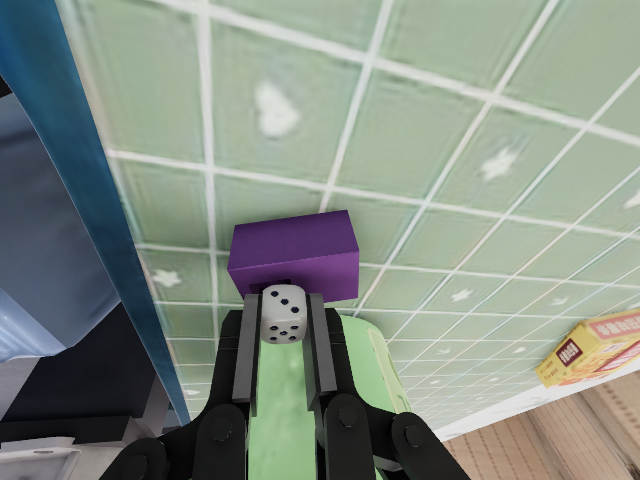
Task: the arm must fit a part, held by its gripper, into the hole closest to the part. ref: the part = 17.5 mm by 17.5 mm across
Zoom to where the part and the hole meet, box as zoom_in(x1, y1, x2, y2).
zoom_in(220, 250, 350, 380)
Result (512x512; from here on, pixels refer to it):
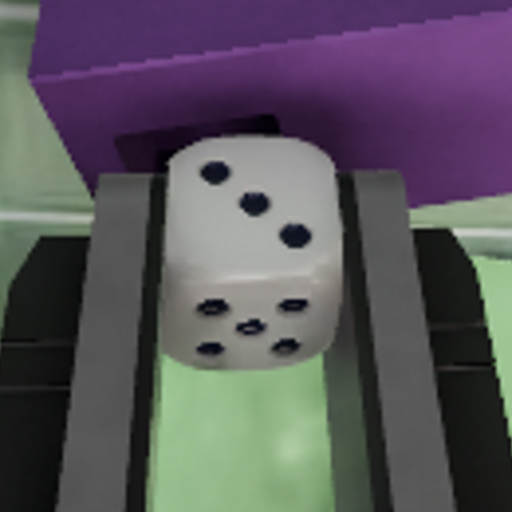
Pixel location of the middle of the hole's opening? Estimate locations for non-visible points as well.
[210, 170]
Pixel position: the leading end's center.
[247, 183]
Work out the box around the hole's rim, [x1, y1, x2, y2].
[110, 112, 300, 223]
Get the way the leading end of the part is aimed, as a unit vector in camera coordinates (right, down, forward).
[-0.13, -0.65, 0.75]
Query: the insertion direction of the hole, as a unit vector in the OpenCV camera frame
[-0.11, -0.70, 0.71]
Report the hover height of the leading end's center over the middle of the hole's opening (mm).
4.8
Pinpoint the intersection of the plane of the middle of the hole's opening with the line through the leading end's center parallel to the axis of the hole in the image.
[247, 147]
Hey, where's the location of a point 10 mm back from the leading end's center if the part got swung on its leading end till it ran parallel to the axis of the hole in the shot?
[248, 266]
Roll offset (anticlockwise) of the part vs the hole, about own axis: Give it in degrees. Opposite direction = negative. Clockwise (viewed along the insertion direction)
-14
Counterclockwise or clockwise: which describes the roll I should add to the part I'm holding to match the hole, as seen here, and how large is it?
Counterclockwise, 14°.
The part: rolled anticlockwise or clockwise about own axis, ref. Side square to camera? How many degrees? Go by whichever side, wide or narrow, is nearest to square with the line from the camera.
4 degrees clockwise
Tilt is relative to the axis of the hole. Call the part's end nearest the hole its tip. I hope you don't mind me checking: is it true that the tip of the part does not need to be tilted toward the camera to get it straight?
No
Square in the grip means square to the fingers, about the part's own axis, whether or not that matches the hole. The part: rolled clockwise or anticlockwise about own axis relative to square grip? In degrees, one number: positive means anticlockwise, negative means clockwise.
0
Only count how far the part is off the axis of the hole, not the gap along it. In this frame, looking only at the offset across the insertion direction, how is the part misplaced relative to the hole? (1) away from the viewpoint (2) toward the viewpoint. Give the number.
2
